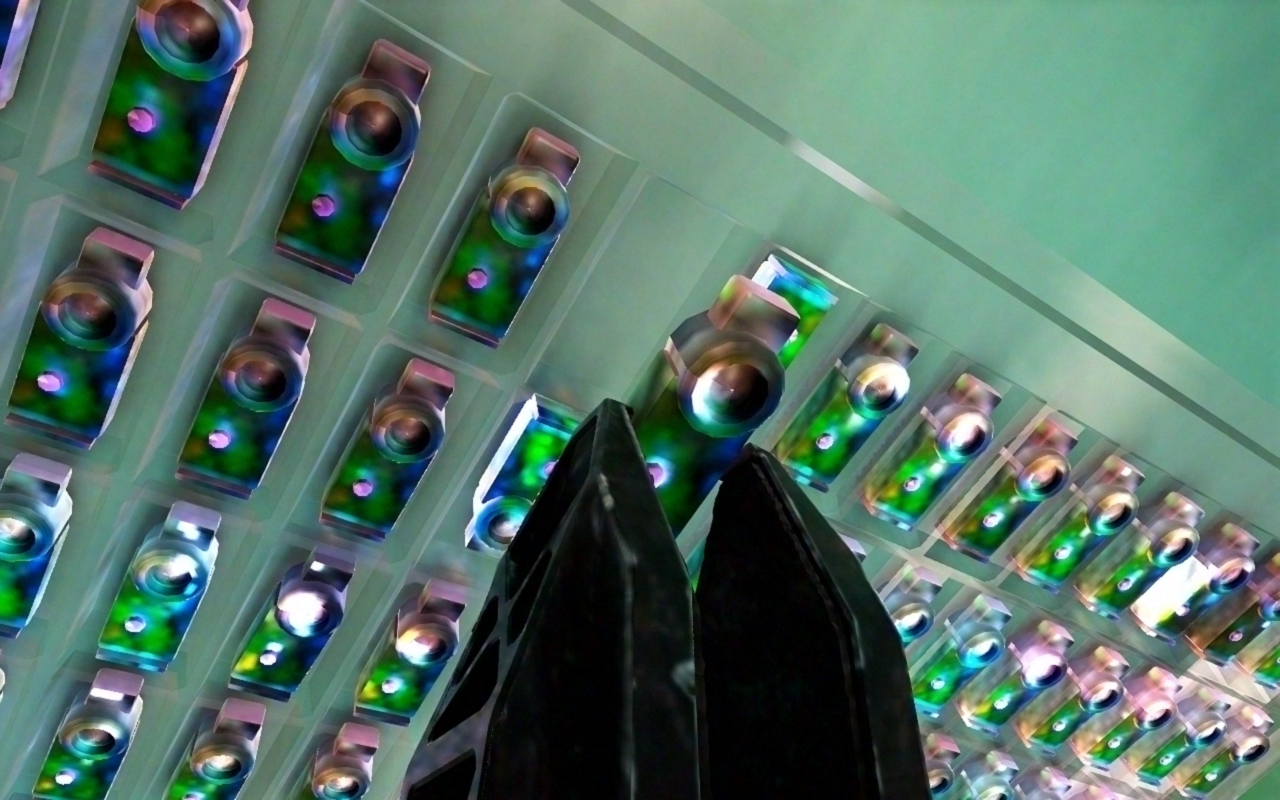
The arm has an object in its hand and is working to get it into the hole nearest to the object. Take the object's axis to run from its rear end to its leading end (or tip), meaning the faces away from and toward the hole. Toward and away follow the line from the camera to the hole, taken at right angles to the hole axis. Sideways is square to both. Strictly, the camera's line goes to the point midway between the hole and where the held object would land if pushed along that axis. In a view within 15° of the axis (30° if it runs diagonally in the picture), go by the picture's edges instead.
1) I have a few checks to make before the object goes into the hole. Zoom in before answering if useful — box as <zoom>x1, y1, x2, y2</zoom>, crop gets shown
<zoom>280, 0, 940, 660</zoom>
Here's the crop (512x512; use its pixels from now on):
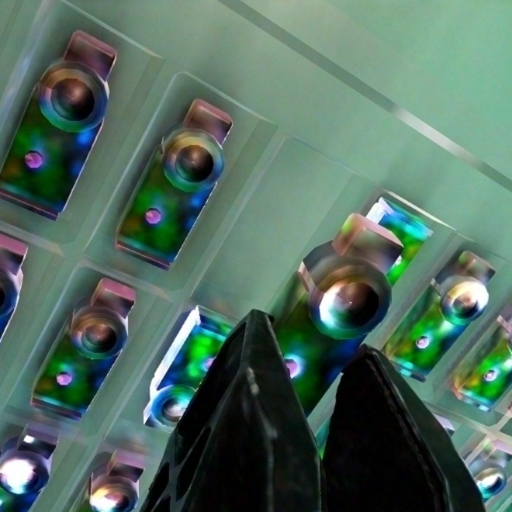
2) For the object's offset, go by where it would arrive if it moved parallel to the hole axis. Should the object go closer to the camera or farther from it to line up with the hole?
Farther
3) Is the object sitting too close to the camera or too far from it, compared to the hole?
Too close
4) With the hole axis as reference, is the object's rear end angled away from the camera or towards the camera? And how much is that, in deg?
0°
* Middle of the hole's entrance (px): (280, 241)
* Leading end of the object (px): (312, 310)
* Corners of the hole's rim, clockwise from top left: (289, 131), (376, 182), (273, 334), (188, 298)
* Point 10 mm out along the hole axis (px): (290, 262)
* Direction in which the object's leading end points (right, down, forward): [-0.20, -0.50, 0.84]
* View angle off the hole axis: 27°
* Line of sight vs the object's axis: 34°
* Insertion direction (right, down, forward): [-0.19, -0.50, 0.84]
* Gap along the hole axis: 0.0402 m
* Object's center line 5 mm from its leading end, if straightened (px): (320, 327)
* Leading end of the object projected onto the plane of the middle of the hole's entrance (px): (265, 211)
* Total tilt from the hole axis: 0°
